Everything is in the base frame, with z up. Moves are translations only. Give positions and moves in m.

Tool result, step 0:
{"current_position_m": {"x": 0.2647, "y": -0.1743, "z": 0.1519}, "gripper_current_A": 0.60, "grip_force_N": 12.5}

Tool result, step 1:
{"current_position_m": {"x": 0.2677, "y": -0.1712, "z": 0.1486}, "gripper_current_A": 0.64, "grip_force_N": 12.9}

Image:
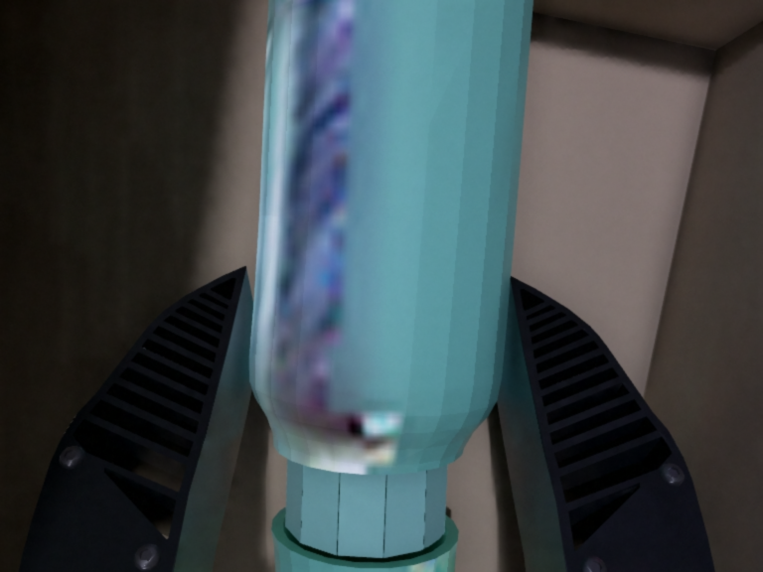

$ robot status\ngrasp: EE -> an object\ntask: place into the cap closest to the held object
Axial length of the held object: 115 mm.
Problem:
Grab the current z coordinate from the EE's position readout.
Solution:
0.1486
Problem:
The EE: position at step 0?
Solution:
{"x": 0.2647, "y": -0.1743, "z": 0.1519}
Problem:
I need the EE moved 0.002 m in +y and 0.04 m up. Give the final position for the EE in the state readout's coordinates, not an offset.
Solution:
{"x": 0.2677, "y": -0.1692, "z": 0.1886}
